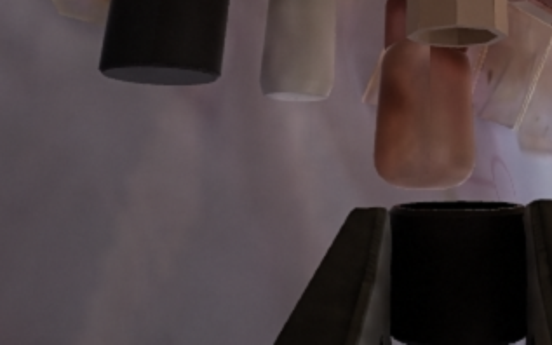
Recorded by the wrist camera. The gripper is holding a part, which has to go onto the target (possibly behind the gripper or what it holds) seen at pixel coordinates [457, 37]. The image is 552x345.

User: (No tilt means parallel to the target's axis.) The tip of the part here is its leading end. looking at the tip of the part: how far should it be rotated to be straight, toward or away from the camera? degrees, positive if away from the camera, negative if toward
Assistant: +5°
